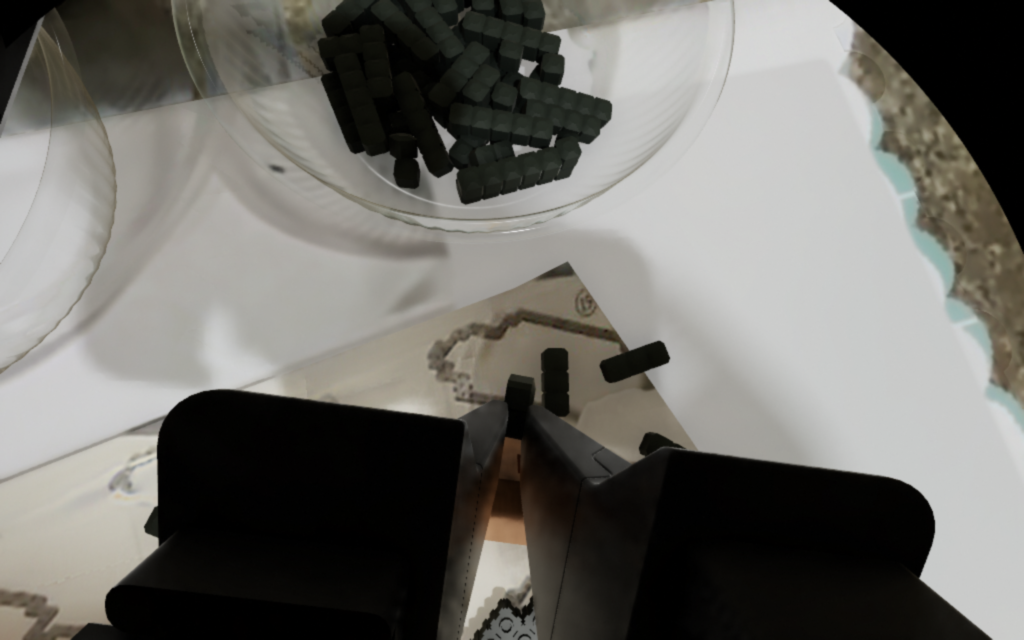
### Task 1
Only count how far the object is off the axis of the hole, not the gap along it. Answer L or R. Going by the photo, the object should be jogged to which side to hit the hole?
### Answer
R
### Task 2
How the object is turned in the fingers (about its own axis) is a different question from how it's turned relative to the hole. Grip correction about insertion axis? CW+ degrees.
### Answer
-8°
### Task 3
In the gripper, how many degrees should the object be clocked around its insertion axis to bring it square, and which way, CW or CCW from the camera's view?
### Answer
8° CCW
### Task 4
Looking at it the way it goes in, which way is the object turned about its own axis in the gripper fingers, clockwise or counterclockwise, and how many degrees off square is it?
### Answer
8° clockwise
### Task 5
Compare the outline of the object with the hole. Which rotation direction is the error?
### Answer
Clockwise
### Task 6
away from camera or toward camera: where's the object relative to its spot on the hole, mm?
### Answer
away from camera, 1.6 mm
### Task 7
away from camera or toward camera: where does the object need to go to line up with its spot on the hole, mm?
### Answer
toward camera, 1.6 mm
